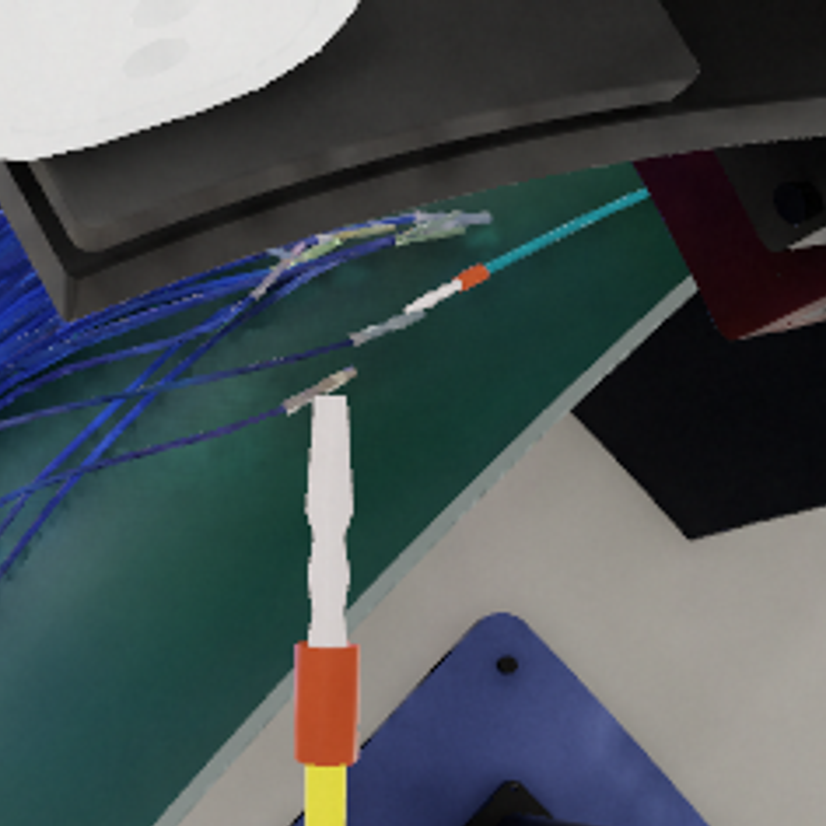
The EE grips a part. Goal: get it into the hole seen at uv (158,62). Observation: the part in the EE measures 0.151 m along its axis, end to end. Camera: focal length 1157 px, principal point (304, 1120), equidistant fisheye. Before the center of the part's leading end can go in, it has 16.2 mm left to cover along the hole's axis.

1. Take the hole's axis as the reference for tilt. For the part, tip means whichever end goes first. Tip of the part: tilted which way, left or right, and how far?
26° to the right

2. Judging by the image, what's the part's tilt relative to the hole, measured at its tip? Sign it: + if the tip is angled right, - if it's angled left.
26°

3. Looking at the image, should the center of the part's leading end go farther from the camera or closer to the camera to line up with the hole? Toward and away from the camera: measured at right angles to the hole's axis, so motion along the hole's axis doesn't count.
closer

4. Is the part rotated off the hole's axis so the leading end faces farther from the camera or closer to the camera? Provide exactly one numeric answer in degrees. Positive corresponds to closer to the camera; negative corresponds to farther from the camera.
+5

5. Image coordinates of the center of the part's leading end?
(330, 396)

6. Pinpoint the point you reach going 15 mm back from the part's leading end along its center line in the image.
(326, 706)

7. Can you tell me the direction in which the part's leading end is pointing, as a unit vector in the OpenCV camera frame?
[0.01, -0.86, -0.51]

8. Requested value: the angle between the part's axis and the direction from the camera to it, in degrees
85°

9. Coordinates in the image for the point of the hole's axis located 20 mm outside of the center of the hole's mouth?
(363, 445)

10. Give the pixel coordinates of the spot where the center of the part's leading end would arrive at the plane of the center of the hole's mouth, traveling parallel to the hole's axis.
(184, 122)
